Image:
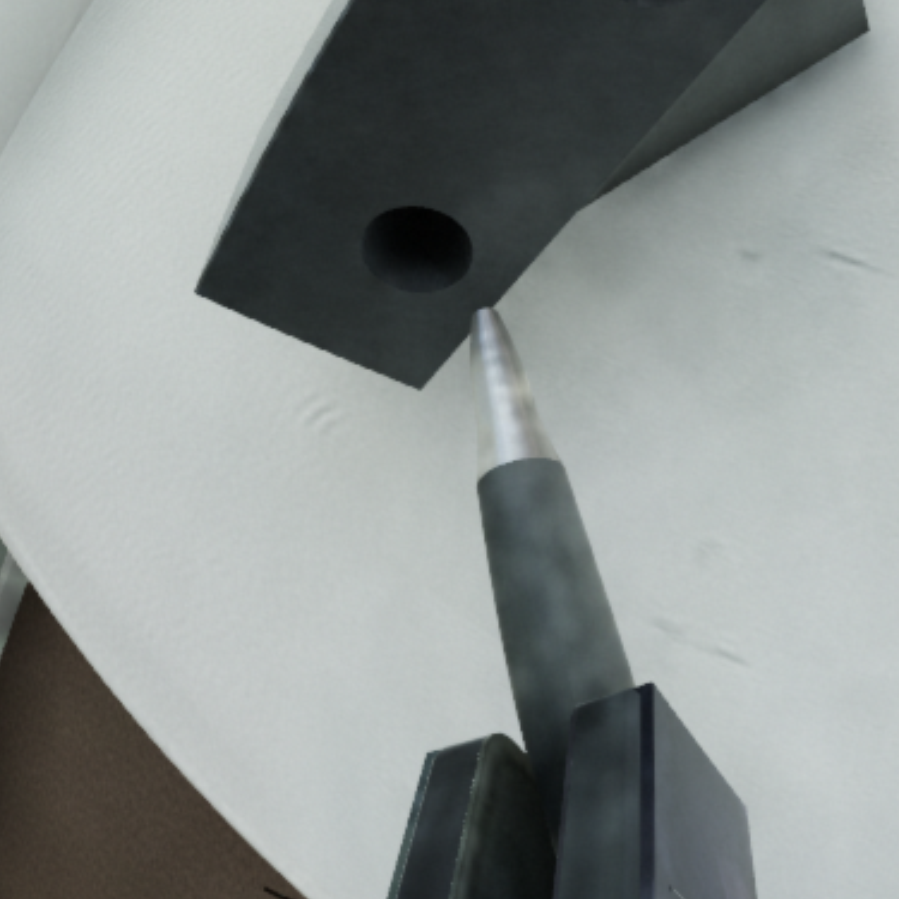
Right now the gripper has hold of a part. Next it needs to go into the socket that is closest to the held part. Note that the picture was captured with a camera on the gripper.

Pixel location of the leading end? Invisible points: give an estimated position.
(485, 315)
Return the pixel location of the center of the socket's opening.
(416, 251)
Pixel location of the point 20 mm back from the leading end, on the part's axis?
(515, 452)
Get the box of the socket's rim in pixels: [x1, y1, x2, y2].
[360, 206, 473, 292]
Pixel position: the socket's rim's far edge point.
(414, 292)
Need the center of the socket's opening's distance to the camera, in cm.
11.6 cm
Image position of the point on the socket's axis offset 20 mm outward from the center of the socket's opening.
(402, 364)
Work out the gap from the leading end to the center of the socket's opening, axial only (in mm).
9.8
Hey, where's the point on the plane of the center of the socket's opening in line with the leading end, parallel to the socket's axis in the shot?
(487, 263)
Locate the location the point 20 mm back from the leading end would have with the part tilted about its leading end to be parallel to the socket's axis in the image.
(481, 443)
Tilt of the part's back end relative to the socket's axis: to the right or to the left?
right
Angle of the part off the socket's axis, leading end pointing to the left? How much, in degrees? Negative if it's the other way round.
11
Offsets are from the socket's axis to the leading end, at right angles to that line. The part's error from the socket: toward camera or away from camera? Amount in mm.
Away from camera, 1.0 mm.
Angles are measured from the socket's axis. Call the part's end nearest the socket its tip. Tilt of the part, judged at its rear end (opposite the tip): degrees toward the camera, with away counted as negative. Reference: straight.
-5°
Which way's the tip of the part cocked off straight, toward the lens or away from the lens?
Toward
